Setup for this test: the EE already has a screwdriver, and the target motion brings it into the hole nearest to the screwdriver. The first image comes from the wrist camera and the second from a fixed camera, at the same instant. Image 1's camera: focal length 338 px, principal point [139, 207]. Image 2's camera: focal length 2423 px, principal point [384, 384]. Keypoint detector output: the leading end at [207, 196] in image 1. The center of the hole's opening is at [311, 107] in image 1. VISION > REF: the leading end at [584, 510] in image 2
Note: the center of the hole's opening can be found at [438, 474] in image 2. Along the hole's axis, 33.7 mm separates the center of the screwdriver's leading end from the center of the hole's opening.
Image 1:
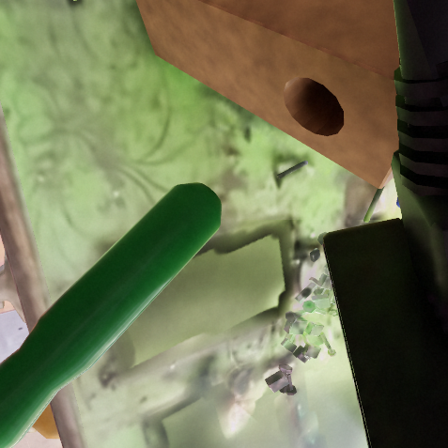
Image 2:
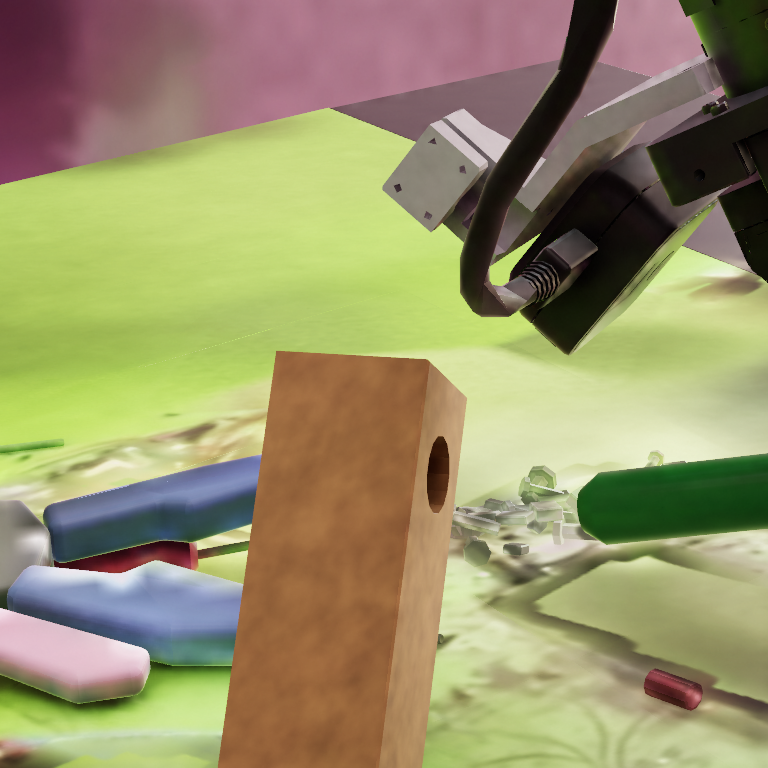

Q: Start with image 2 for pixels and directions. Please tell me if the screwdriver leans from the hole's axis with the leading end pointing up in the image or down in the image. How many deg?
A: 10.2 degrees down
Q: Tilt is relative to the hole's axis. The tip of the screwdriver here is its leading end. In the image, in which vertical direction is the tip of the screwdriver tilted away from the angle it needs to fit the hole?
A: Down
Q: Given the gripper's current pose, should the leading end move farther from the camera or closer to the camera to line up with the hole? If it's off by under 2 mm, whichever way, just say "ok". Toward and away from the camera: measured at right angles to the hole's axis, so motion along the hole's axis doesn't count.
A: Closer
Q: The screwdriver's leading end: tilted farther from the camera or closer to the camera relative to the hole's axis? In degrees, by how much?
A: 8.9 degrees farther
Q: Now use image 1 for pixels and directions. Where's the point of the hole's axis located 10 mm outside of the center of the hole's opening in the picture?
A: [283, 133]
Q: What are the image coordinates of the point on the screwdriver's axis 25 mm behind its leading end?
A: [144, 259]
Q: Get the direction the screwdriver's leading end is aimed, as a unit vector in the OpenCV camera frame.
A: [0.70, -0.66, 0.28]
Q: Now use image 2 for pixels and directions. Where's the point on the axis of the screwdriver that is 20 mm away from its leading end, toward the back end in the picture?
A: [666, 501]
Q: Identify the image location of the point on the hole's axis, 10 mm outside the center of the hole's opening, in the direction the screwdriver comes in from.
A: [480, 477]
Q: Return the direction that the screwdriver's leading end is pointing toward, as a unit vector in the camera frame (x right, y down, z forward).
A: [-0.89, 0.13, 0.43]
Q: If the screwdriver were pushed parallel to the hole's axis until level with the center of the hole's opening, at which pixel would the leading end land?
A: [443, 500]
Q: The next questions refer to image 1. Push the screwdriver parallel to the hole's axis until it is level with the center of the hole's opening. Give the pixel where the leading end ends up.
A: [295, 116]
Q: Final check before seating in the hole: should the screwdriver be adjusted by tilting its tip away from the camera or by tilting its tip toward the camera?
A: It should be adjusted by tilting its tip 13.2° toward the camera.
